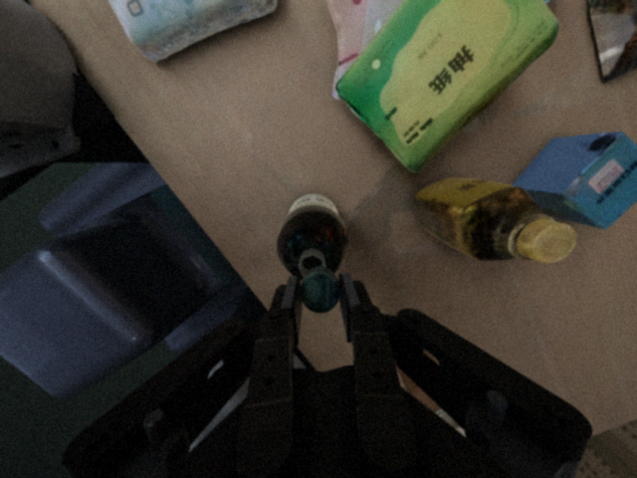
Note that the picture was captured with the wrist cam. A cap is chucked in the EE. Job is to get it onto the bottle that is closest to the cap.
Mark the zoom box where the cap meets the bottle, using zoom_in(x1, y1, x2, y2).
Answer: zoom_in(270, 240, 370, 340)
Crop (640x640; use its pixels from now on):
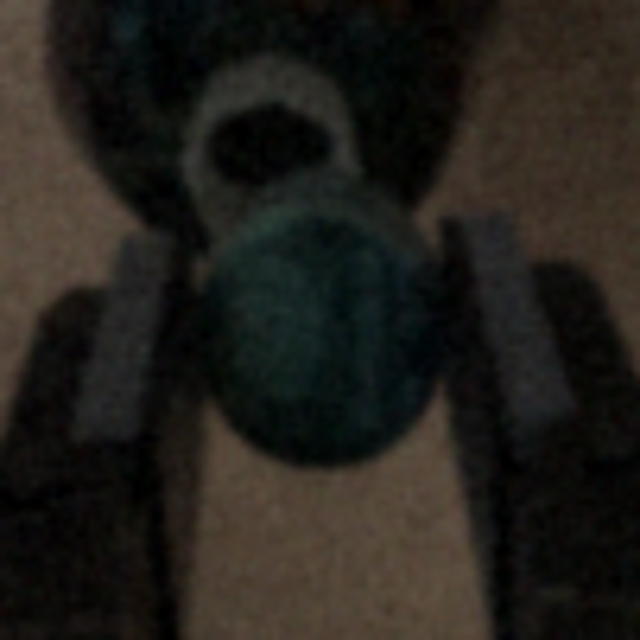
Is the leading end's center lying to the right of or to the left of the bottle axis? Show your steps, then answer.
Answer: Leading end at (320, 292), bottle at (270, 172)
Gap along the axis ≈ 21.7 mm
Pushed straight on, it lands at (316, 198)
Its miss has a component of 46.3 px to the right
Scale that way ≈ 8.91 px/mm
Offset = 46.3 / 8.91 = 5.2 mm
Answer: Right
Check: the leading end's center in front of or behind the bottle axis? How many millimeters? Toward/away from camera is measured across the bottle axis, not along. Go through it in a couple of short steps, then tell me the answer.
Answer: Leading end at (320, 292), bottle at (270, 172)
Gap along the axis ≈ 21.7 mm
Pushed straight on, it lands at (316, 198)
Its miss has a component of 26.7 px away from the viewer
Scale that way ≈ 8.26 px/mm
Offset = 26.7 / 8.26 = 3.2 mm
Answer: Behind, 3.2 mm
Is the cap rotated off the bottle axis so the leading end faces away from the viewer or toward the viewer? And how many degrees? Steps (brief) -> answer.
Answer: Leading end at (320, 292)
10 mm back along its center line: (319, 323)
If it were straight, that would be at (322, 344)
The difference has a component of 19.3 px toward the viewer
At about 9.68 px/mm, that's 19.3 / 9.68 = 2.0 mm
Its rear end leans asin(2.0 / 10) = 12° that way, so its leading end points away from the viewer
Answer: Away, 12 deg
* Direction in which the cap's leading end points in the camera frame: [0.01, -0.10, 0.99]
